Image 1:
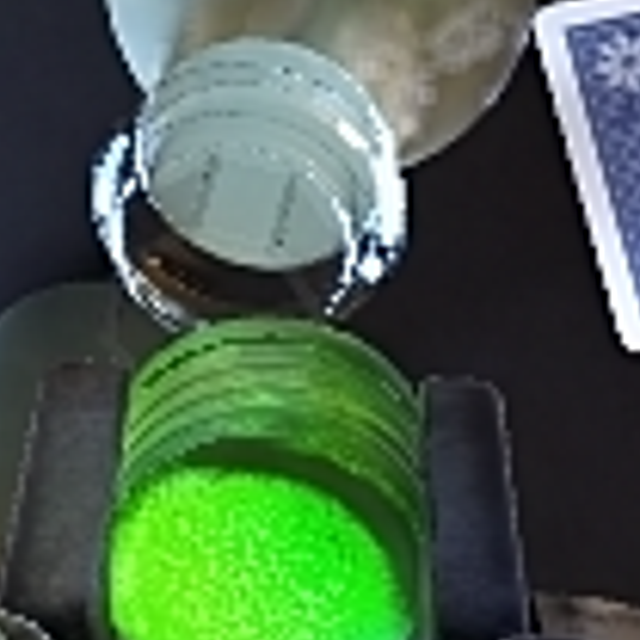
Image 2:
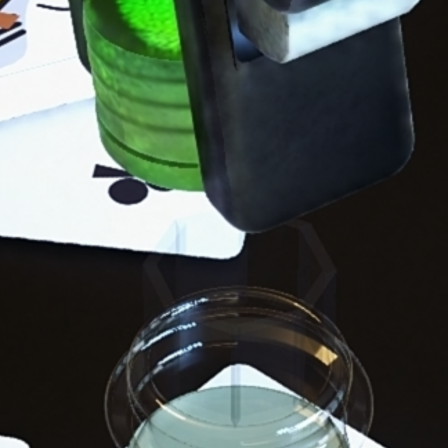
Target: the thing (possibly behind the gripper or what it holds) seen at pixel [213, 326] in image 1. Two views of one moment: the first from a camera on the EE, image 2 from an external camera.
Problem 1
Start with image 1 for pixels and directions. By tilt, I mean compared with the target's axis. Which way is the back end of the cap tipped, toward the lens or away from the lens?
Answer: Toward the lens
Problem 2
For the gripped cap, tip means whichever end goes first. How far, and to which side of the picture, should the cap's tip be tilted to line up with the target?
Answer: 6° to the right
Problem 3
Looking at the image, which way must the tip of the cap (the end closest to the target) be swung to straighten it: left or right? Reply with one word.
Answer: right
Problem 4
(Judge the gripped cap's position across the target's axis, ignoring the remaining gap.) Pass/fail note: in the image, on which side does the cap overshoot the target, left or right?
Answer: Right
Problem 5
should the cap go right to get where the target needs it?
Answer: no
